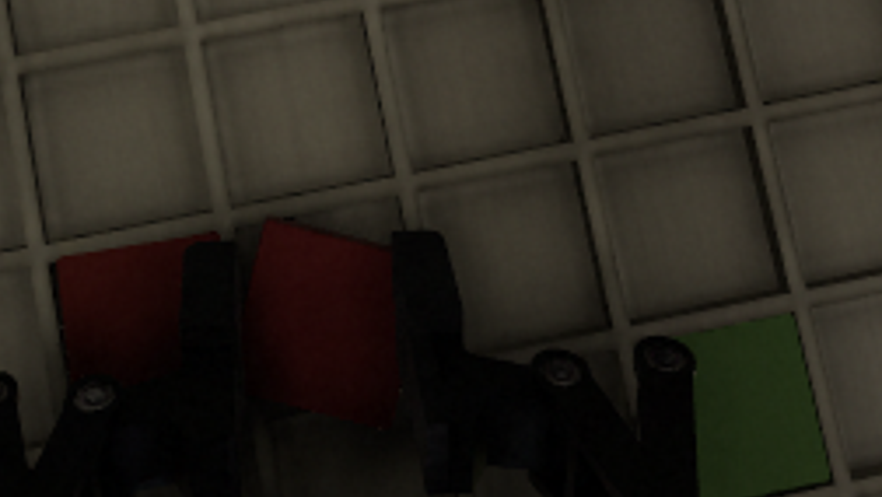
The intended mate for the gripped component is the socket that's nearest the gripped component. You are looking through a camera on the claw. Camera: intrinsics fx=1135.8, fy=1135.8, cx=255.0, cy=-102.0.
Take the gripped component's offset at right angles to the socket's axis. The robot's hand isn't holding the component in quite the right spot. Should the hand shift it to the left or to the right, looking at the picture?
It should shift it to the right.
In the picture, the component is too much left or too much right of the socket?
Too much left
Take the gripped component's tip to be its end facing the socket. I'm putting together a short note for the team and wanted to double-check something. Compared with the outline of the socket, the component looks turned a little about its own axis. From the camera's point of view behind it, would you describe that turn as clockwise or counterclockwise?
Clockwise
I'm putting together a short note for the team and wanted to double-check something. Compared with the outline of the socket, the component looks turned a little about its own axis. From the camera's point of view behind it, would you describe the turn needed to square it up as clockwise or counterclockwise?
Counterclockwise
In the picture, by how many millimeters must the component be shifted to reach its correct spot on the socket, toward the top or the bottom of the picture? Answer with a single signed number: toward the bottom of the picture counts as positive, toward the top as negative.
-2.3 mm
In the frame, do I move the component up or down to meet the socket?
up
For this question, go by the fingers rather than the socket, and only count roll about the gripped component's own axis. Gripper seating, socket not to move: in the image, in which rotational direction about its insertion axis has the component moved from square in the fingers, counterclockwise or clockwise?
Clockwise
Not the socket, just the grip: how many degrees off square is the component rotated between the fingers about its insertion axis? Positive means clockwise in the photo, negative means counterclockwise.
17°
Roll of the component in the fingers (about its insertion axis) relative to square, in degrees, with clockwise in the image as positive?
17°
